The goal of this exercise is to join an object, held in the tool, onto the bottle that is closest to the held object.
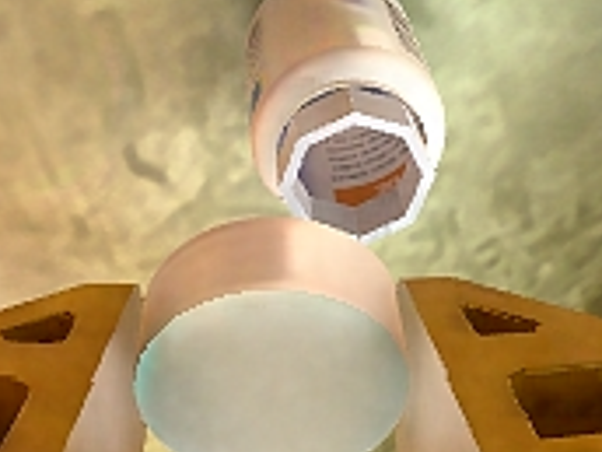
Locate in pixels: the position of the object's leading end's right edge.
(399, 300)

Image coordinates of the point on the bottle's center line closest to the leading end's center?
(392, 338)

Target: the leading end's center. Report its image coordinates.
(271, 316)

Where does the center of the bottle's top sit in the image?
(358, 183)

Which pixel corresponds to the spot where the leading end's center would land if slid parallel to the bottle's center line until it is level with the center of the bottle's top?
(261, 162)

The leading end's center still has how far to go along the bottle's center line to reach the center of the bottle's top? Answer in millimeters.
29 mm

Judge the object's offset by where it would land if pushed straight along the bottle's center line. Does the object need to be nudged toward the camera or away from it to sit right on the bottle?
Away from it

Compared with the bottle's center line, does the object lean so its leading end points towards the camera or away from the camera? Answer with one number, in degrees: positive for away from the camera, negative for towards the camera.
-1.8

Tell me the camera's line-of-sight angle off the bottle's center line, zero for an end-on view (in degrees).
31.9
